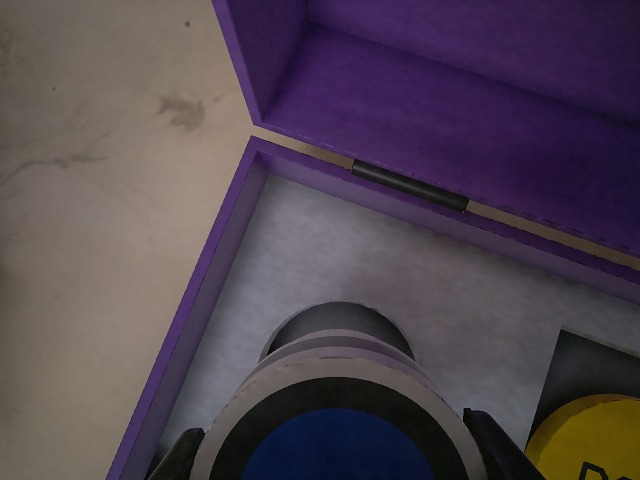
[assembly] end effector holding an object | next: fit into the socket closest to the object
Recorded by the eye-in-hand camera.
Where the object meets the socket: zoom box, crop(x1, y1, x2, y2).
crop(140, 110, 510, 480)
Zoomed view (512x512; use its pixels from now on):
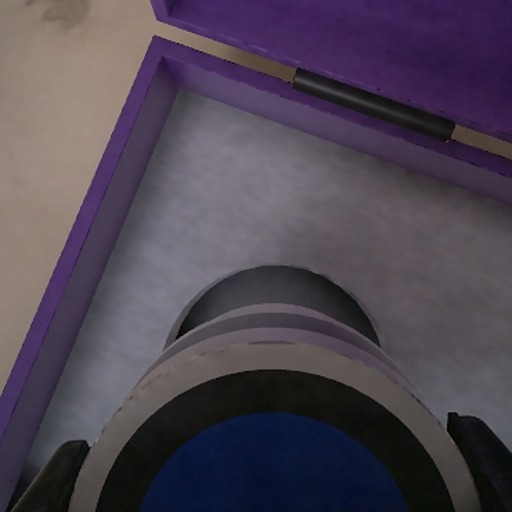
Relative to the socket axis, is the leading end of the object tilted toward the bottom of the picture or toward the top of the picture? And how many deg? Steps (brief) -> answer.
Leading end at (274, 426)
30 mm back along its center line: (274, 496)
If it were straight, that would be at (271, 469)
The difference has a component of 28.1 px toward the bottom of the picture
At about 7.0 px/mm, that's 28.1 / 7.0 = 4.0 mm
Its rear end leans asin(4.0 / 30) = 8° that way, so its leading end points toward the top of the picture
Final answer: 8° up
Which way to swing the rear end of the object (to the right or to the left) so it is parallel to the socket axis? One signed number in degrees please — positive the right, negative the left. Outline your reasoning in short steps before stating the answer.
Leading end at (274, 426)
30 mm back along its center line: (274, 496)
If it were straight, that would be at (271, 469)
The difference has a component of 2.2 px to the right
At about 6.57 px/mm, that's 2.2 / 6.57 = 0.3 mm
Its rear end leans asin(0.3 / 30) = 1° that way, so its leading end points to the left
Final answer: -1
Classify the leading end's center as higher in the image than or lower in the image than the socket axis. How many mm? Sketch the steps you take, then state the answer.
Leading end at (274, 426), socket at (275, 382)
Gap along the axis ≈ 27.4 mm
Pushed straight in, it lands at (275, 401)
Its miss has a component of 19.3 px toward the bottom of the picture
Scale that way ≈ 4.3 px/mm
Offset = 19.3 / 4.3 = 4.5 mm
Final answer: 4.5 mm lower
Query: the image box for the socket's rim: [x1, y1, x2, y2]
[159, 263, 395, 508]
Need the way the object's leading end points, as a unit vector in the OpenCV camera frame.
[0.04, 0.03, 1.00]
